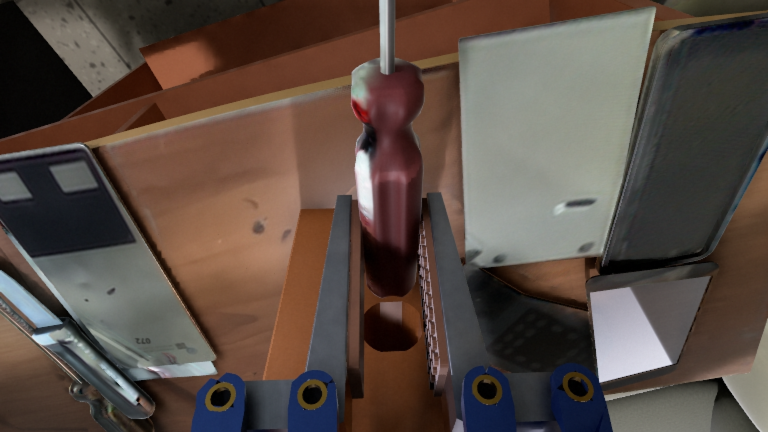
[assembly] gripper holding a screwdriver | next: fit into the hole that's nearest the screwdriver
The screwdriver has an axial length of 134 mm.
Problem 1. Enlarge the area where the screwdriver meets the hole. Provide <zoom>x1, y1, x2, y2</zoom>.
<zoom>190, 0, 580, 390</zoom>
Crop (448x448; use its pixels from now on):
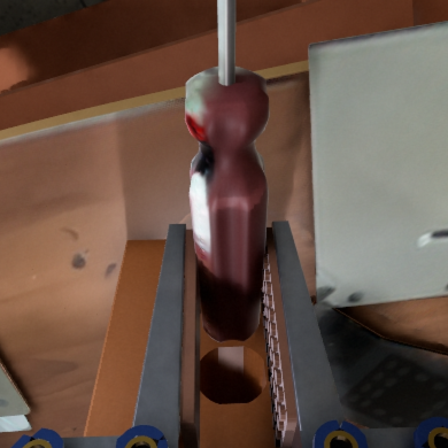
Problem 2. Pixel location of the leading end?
[231, 319]
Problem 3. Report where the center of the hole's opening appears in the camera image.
[232, 373]
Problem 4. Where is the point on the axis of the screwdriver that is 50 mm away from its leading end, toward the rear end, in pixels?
[229, 205]
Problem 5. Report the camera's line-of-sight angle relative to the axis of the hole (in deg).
39°
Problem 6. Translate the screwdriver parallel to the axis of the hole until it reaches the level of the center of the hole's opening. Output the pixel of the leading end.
[230, 344]
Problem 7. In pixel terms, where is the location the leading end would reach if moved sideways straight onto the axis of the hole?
[232, 348]
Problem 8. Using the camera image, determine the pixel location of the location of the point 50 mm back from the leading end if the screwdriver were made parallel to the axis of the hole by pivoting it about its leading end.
[232, 180]
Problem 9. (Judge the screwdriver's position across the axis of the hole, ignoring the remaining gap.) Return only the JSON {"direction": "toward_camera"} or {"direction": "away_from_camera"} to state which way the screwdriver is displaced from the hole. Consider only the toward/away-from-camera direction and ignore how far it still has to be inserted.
{"direction": "away_from_camera"}
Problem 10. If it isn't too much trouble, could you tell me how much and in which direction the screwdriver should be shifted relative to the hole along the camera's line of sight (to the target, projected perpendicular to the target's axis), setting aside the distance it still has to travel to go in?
12.2 mm toward the camera
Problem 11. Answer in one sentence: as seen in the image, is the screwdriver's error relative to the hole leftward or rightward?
Its error is leftward.
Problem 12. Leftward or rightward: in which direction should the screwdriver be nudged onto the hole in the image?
Rightward
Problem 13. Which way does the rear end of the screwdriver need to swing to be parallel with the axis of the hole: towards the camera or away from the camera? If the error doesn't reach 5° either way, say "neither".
away
